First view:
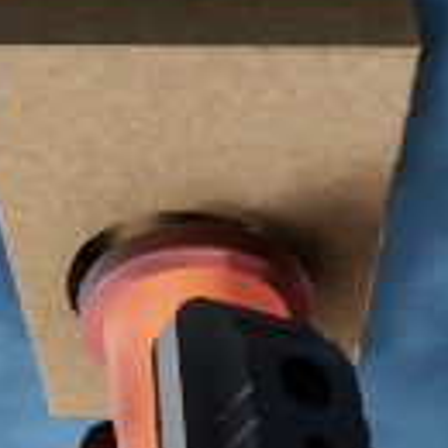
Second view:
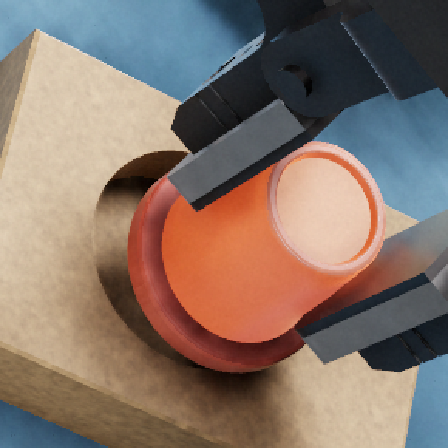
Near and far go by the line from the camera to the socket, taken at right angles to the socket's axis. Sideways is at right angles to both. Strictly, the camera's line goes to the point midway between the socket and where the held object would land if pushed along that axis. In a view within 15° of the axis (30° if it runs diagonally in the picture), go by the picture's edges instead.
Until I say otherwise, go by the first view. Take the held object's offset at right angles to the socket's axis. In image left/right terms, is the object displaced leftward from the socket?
No
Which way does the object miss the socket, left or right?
right
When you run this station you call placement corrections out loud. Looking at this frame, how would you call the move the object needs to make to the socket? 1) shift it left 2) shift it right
1
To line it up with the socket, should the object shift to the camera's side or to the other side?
the other side
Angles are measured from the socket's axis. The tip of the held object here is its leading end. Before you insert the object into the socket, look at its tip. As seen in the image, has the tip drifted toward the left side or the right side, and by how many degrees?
The left side, 5.0 degrees
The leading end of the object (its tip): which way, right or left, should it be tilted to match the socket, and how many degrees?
Right, 5.0°
